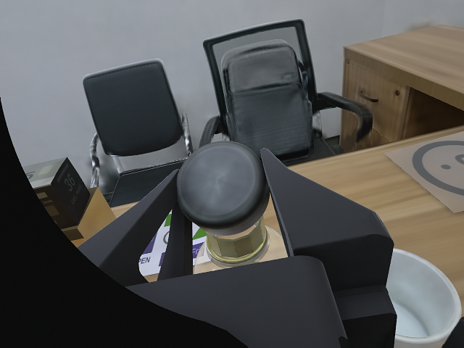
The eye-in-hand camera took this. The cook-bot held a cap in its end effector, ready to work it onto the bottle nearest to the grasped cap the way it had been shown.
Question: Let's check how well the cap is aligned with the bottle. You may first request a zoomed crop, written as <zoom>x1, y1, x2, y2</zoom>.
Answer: <zoom>150, 90, 390, 330</zoom>
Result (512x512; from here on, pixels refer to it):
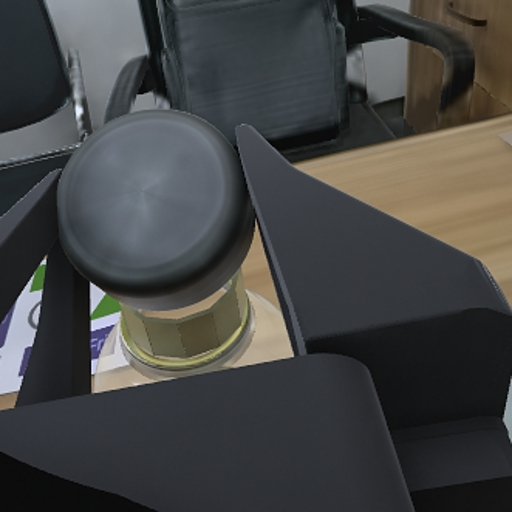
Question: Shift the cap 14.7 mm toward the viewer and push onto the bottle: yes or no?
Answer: No. That move goes the wrong way. Tilt the cap's top 9° to the right and 29° away from the viewer, pivoting on its leading end. Shift the cap 14.7 mm away from the viewer. Then push it straight on.
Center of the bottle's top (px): [176, 273]
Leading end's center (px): [164, 220]
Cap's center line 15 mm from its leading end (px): [146, 196]
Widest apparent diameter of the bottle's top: 127 px
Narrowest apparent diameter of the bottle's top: 89 px
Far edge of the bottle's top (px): [166, 233]
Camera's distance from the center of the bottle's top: 16.8 cm
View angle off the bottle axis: 46°
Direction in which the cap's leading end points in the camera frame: [0.23, 0.39, 0.89]
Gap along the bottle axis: 31.0 mm
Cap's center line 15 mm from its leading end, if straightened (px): [151, 167]
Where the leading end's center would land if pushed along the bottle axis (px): [187, 311]
